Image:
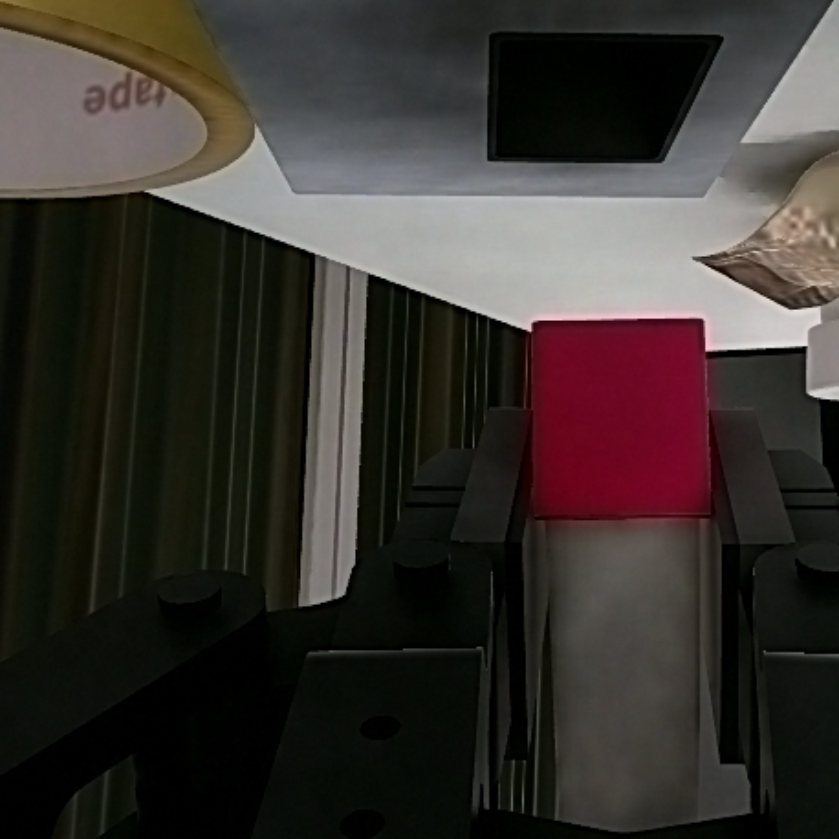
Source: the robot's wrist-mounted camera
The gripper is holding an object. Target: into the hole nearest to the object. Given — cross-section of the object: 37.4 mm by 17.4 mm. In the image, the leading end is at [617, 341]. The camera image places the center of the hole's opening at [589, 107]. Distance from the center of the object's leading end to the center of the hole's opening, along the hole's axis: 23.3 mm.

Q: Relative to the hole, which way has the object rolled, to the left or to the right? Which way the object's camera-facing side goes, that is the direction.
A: left

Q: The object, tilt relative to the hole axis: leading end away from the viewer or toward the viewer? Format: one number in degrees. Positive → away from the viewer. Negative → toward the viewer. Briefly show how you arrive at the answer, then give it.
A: If it were straight, the object would be seen about 82° from end-on
It's seen about 83° from end-on
Its back end leans 83 - 82 = 1° away from the viewer, so its leading end points toward the viewer
Answer: -1

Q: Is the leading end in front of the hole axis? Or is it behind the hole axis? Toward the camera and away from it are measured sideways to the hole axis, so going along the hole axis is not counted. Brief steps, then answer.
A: Leading end at [617, 341], hole at [589, 107]
Gap along the axis ≈ 23.3 mm
Pushed straight in, it lands at [614, 145]
Its miss has a component of 37.9 px away from the viewer
Scale that way ≈ 2.63 px/mm
Offset = 37.9 / 2.63 = 14.4 mm
Answer: behind

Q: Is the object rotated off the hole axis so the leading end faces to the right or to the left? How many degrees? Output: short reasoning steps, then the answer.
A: Leading end at [617, 341]
30 mm back along its center line: [624, 616]
If it were straight, that would be at [622, 616]
The difference has a component of 1.9 px to the right
At about 9.22 px/mm, that's 1.9 / 9.22 = 0.2 mm
Its back end leans asin(0.2 / 30) = 0° that way
Answer: 0°

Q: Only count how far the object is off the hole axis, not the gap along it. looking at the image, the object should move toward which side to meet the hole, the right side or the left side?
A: the left side
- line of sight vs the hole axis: 72°
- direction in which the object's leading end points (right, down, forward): [-0.01, -0.97, 0.22]
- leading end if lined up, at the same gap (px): [591, 322]
